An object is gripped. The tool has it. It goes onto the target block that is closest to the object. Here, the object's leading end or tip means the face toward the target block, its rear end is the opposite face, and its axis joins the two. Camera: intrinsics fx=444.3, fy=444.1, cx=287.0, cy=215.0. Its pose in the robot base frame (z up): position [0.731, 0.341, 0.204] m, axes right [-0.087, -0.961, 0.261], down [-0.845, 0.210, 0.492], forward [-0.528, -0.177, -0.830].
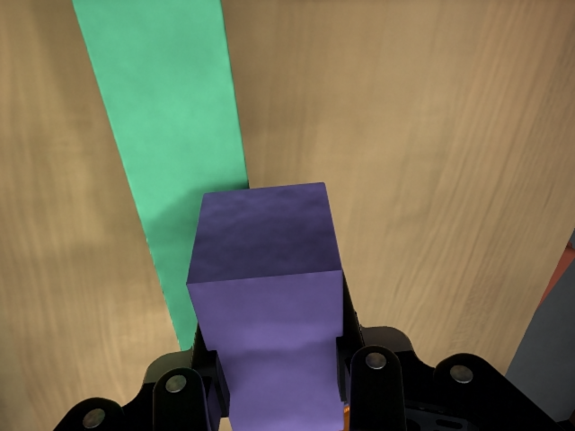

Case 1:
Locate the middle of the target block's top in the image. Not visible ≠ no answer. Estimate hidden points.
(193, 195)
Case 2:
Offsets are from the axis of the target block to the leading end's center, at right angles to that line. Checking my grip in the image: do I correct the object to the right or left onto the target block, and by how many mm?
Left, 18.2 mm
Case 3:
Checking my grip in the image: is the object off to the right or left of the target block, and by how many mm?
Right, 18.2 mm
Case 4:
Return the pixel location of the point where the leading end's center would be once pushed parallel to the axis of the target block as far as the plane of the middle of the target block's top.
(269, 258)
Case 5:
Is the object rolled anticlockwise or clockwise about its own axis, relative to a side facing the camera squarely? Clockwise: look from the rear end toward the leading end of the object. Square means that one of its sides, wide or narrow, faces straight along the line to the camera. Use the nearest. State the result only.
Anticlockwise
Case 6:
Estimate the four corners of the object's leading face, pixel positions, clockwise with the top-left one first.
(202, 193), (325, 181), (331, 337), (239, 345)
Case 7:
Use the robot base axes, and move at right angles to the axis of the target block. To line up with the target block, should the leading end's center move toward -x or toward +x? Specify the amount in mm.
+x, 32.1 mm
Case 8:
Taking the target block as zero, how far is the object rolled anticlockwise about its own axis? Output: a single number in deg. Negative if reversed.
1
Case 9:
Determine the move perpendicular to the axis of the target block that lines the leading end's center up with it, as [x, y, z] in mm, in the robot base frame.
[32.1, 21.5, 0.0]
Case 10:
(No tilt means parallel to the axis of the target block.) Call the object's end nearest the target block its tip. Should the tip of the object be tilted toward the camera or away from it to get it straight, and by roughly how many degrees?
Away from the camera, 4°
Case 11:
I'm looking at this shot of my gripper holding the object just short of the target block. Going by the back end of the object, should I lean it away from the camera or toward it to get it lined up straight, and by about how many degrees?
Toward the camera, 4°
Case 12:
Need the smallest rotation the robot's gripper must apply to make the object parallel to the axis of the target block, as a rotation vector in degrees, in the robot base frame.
[13, 5, 0]
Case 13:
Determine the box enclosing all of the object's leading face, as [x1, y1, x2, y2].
[202, 181, 331, 345]
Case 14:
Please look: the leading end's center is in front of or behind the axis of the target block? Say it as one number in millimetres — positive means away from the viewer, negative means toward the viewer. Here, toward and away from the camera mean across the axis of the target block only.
34.1
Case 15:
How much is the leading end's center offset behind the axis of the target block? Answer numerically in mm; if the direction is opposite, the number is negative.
34.1
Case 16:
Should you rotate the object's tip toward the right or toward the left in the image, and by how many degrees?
Toward the left, 14°
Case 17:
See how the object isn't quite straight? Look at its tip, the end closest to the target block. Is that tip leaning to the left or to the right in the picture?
Right
